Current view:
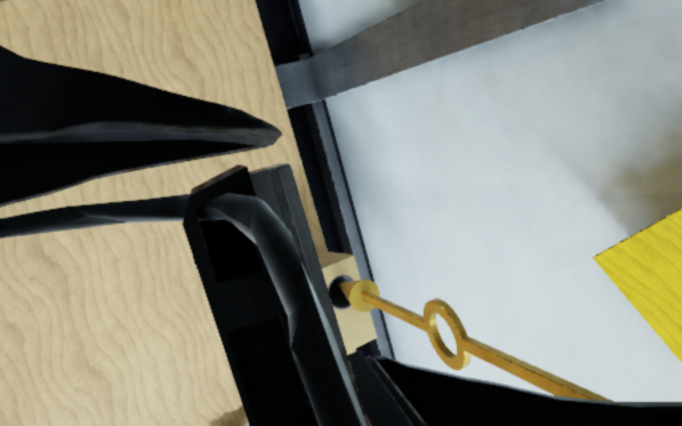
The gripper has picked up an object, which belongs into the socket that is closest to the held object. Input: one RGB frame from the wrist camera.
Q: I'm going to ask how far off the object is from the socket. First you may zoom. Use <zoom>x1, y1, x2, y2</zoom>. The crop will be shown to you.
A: <zoom>290, 210, 430, 350</zoom>
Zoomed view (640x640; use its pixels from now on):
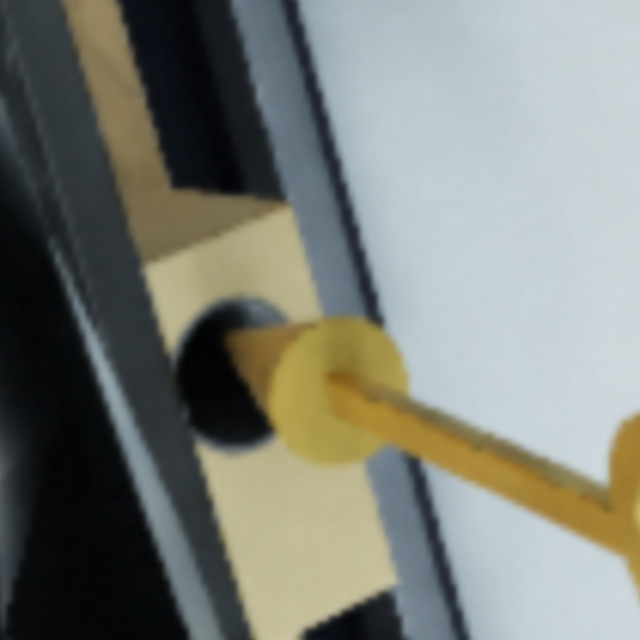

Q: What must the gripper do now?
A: Tilt the object's rear end 5 degrees toward the top of the picture and 8 degrees away from the viewer, pivoting on its leading end. Move the object 4 mm toward the bottom of the picture and 3 mm away from the viewer. Then slide it straight in.
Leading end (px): (230, 341)
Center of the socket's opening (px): (238, 375)
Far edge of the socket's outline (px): (298, 388)
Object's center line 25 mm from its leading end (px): (308, 377)
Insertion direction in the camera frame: [-0.49, 0.00, 0.87]
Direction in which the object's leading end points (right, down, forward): [-0.35, -0.05, 0.93]
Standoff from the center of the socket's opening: 2 mm
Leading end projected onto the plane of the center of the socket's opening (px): (221, 339)
